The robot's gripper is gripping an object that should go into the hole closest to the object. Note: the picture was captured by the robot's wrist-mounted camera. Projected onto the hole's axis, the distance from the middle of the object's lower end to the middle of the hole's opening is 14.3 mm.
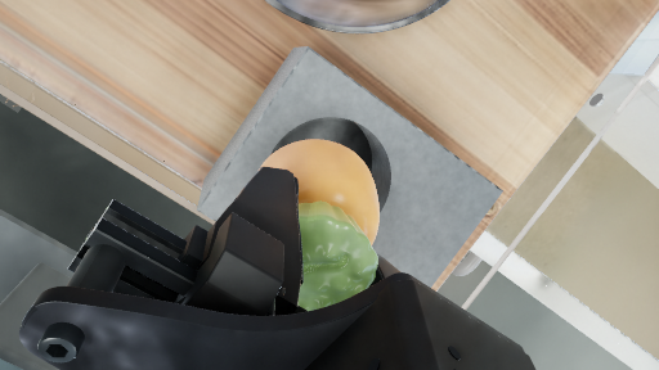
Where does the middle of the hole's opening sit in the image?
x=329, y=182
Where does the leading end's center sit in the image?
x=314, y=193
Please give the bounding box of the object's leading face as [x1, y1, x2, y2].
[253, 137, 373, 243]
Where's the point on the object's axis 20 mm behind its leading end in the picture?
x=314, y=228
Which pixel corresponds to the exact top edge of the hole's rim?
x=329, y=117
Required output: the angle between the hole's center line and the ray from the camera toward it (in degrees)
16
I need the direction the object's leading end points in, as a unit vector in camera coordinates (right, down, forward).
[-0.03, -0.48, 0.88]
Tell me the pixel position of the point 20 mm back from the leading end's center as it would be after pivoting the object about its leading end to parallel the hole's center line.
x=324, y=211
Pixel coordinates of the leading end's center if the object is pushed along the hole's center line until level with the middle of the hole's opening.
x=308, y=182
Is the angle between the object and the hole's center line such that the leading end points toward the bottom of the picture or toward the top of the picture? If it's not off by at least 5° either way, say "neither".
up
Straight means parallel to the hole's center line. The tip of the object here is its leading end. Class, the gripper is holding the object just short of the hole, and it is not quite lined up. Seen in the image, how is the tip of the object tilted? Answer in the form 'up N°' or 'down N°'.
up 15°
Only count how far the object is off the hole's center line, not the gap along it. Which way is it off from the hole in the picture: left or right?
Left
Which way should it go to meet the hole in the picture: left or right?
Right
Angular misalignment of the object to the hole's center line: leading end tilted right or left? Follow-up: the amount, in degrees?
7° right
